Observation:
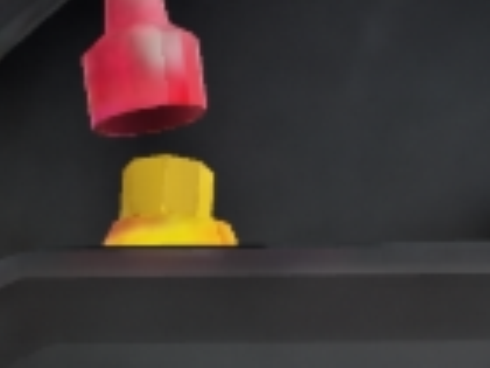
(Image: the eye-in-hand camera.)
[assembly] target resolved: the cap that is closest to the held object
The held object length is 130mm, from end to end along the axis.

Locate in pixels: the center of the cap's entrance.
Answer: (149, 119)
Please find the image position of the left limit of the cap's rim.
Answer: (100, 126)
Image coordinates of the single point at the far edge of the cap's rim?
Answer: (150, 129)
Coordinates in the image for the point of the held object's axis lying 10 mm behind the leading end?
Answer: (165, 231)
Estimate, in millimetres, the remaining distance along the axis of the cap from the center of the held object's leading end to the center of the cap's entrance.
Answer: 9.6 mm
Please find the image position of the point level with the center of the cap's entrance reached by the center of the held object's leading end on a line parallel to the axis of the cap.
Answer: (161, 112)
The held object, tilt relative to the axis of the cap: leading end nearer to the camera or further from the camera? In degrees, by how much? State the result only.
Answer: 11° further
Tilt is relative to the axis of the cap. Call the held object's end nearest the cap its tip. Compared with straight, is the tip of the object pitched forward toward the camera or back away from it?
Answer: The tip is pitched back away from the camera.
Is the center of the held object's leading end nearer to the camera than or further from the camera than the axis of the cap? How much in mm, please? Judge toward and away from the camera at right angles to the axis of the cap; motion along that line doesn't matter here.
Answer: Can't tell exactly from this view: somewhere between 9.0 mm nearer and 3.0 mm further. A closer look or another angle would help.
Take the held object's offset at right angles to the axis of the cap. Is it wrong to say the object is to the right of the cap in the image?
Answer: No
